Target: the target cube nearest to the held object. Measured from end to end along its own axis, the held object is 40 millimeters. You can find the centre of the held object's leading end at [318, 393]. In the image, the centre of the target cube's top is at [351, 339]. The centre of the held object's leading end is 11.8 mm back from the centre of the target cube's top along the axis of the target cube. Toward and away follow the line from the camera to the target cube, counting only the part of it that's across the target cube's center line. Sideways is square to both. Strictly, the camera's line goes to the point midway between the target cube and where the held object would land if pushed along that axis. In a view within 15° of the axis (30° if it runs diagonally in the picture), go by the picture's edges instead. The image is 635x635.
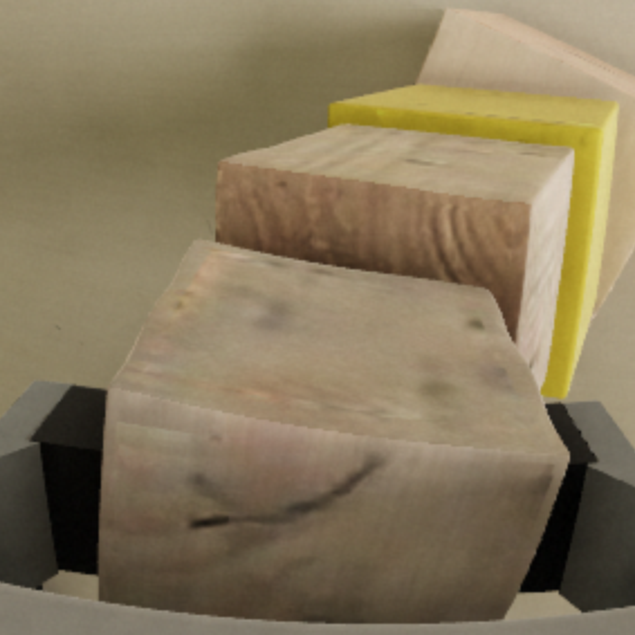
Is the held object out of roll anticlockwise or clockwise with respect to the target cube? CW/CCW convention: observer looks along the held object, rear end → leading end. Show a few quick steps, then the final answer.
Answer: Across its leading end, its midline runs from [177, 367] to [456, 412]
Matched to the target cube, that would run from [177, 383] to [460, 396]
So it's rolled about 8° clockwise
So: clockwise
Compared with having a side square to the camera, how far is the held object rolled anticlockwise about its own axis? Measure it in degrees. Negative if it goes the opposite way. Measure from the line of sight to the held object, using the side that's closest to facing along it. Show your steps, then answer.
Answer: Across its leading end, its midline runs from [177, 367] to [456, 412]
Square to the camera, that would run from [177, 382] to [459, 397]
So it's rolled about 7° clockwise
So: -7
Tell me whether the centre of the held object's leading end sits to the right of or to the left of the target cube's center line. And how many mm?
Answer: right, 2.5 mm
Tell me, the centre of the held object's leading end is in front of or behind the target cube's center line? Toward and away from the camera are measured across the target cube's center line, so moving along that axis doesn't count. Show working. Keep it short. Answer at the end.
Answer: Leading end at [318, 393], target cube at [351, 339]
Gap along the axis ≈ 11.8 mm
Pushed straight on, it lands at [352, 361]
Its miss has a component of 15.3 px away from the viewer
Scale that way ≈ 5.48 px/mm
Offset = 15.3 / 5.48 = 2.8 mm
So: behind
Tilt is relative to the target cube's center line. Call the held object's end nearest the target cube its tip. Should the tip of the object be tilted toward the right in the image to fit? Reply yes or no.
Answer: yes
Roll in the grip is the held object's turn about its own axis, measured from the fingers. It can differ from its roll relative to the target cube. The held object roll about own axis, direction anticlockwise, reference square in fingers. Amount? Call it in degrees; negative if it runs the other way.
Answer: -8
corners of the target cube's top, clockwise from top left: [214, 157], [534, 201], [490, 510], [214, 432]
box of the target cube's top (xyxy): [214, 157, 534, 510]
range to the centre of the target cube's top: 11.5 cm
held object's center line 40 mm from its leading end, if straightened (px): [139, 550]
